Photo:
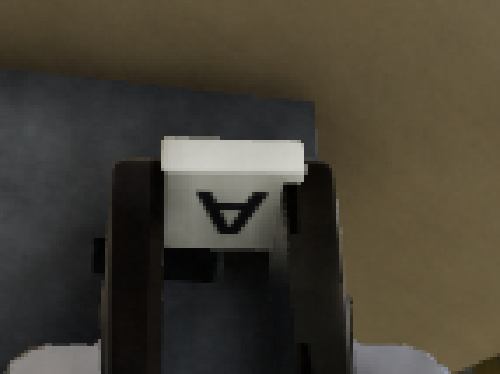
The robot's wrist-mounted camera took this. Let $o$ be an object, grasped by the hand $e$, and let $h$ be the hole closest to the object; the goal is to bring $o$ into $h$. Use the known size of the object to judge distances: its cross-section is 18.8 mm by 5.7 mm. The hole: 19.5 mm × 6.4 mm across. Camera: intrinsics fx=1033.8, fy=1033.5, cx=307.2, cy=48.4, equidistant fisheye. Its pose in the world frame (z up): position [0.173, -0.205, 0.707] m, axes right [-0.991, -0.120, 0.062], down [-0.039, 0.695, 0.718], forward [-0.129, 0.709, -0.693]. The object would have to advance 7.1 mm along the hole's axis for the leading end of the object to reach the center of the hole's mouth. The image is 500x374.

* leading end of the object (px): [226, 234]
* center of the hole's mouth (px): [157, 260]
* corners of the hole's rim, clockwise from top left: [93, 236], [222, 248], [222, 284], [90, 273]
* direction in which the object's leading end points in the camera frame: [-0.11, 0.70, 0.71]
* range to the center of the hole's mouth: 15.4 cm
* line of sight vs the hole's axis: 33°
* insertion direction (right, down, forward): [-0.22, 0.69, 0.69]
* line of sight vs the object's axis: 34°
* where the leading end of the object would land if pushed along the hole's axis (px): [218, 260]
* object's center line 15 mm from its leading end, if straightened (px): [244, 172]
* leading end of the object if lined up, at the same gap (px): [163, 234]

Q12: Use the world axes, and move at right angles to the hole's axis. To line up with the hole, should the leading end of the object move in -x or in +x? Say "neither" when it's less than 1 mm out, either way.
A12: +x

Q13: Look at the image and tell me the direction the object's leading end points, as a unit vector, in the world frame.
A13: [-0.01, 1.00, 0.00]

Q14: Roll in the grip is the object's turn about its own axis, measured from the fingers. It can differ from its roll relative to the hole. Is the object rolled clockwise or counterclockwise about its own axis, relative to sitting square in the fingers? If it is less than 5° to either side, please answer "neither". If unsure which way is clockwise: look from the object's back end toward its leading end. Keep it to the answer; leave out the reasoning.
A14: neither

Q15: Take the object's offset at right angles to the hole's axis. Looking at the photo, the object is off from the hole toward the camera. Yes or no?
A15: No

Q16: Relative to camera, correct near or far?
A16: Near

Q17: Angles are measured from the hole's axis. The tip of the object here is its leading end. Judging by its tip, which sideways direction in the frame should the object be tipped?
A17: Left
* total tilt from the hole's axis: 7°
